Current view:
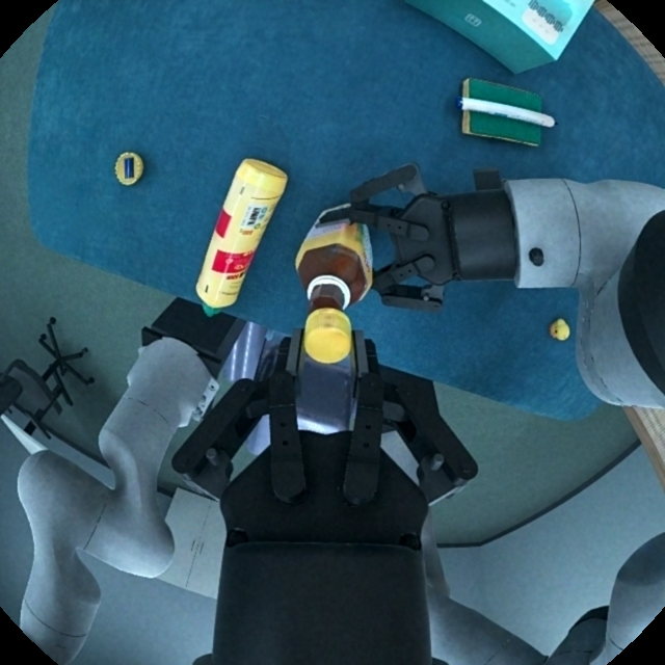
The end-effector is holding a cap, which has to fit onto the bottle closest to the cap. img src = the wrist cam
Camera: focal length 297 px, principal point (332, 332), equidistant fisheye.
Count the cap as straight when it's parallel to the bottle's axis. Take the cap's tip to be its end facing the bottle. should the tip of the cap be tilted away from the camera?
yes
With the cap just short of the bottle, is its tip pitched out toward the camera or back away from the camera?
Out toward the camera
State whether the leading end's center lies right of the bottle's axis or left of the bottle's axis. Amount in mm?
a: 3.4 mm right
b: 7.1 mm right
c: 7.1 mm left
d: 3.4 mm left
a
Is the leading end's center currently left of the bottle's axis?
no
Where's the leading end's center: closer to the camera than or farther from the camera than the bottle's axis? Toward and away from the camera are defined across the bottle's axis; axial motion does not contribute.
farther
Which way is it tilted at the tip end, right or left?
left
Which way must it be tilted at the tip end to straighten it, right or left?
right
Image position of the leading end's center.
(327, 326)
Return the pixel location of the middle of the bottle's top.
(325, 310)
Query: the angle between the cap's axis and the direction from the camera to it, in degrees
39.5°
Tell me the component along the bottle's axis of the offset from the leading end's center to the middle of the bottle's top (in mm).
6.9 mm
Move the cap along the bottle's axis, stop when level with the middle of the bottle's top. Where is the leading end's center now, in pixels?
(328, 320)
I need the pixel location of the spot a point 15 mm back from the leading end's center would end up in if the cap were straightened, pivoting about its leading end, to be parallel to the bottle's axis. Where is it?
(325, 340)
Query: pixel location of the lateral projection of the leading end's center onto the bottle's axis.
(324, 316)
